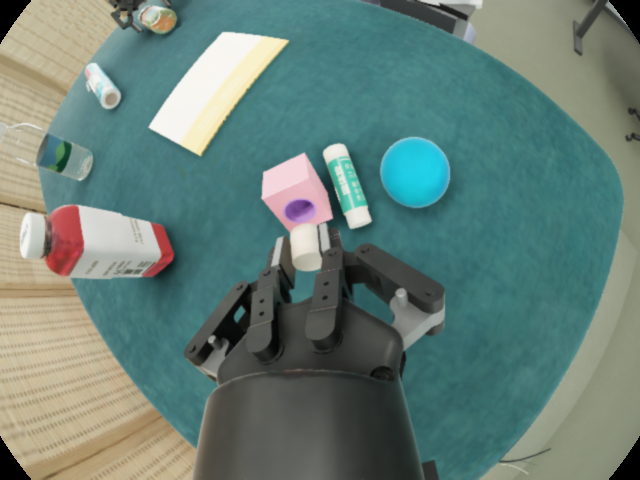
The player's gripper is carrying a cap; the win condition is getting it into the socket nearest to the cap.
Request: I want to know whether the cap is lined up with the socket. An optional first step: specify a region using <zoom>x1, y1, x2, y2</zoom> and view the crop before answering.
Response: <zoom>230, 180, 340, 290</zoom>
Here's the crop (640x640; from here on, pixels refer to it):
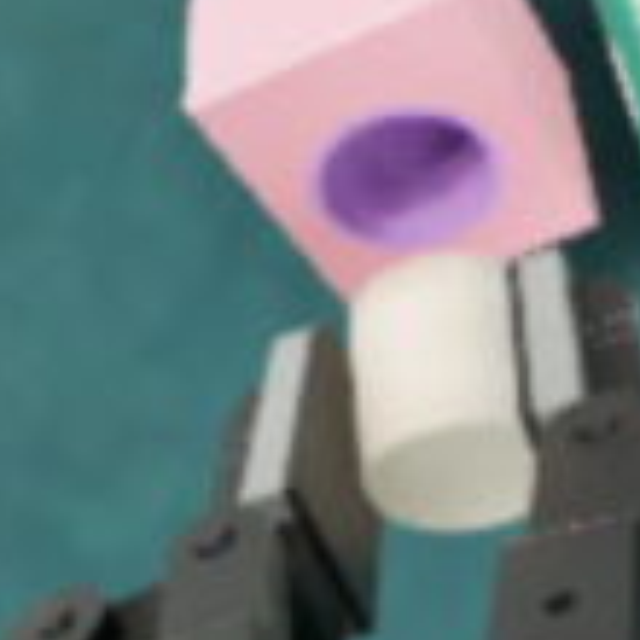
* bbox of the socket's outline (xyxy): [319, 114, 493, 241]
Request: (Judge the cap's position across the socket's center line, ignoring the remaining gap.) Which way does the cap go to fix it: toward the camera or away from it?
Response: Away from the camera, 3.7 mm.
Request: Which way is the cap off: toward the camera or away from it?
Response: Toward the camera, 3.7 mm.
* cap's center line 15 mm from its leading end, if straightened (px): (456, 404)
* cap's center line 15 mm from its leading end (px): (456, 407)
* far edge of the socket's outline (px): (414, 241)
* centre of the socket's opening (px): (407, 180)
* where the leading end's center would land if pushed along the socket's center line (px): (425, 159)
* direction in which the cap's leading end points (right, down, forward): [-0.13, -0.78, 0.61]
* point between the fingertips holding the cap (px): (443, 382)
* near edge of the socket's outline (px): (399, 114)
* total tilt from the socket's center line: 2°
